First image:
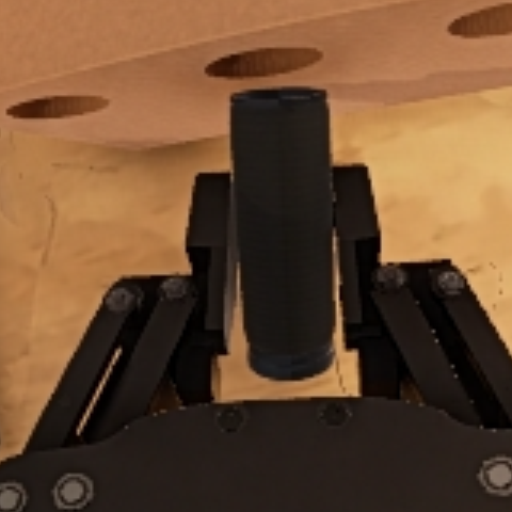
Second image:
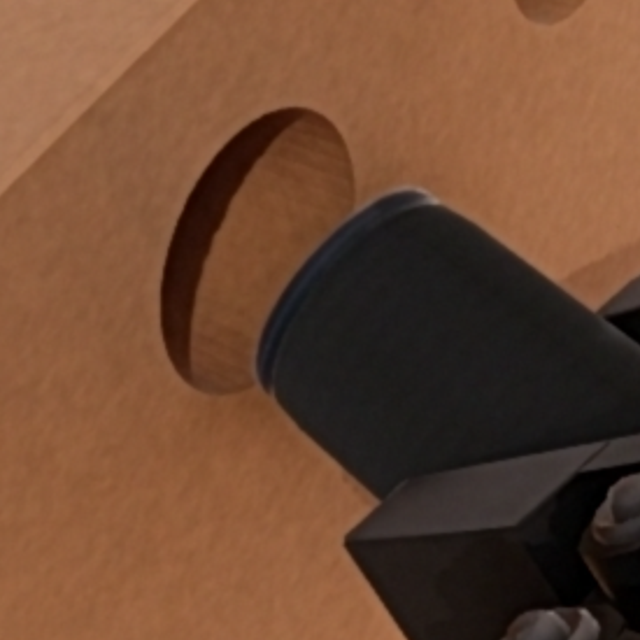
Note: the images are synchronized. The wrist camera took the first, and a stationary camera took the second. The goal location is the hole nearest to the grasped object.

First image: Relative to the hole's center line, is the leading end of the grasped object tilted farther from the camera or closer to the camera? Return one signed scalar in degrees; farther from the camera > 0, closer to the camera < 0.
-18.3
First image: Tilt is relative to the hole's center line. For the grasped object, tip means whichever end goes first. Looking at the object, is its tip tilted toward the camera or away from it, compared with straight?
toward
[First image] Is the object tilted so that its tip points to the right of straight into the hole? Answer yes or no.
yes
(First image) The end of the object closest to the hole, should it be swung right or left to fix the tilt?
It should be swung left.
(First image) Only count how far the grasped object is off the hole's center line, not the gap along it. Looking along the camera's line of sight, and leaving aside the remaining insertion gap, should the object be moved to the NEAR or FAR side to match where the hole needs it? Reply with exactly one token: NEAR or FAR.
NEAR
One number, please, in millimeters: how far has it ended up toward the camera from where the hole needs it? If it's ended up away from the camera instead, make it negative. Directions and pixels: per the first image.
-2.4 mm
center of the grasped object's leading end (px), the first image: (278, 93)
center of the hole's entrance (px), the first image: (263, 63)
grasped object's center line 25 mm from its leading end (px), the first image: (284, 214)
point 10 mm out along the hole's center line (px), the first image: (270, 113)
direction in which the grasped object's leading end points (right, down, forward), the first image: [-0.05, -0.97, -0.24]
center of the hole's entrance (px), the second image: (264, 254)
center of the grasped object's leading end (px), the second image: (342, 290)
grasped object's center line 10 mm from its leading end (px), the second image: (442, 372)
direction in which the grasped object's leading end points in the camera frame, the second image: [-0.67, -0.59, 0.45]
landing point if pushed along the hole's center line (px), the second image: (283, 266)
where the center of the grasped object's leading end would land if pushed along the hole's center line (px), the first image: (274, 65)
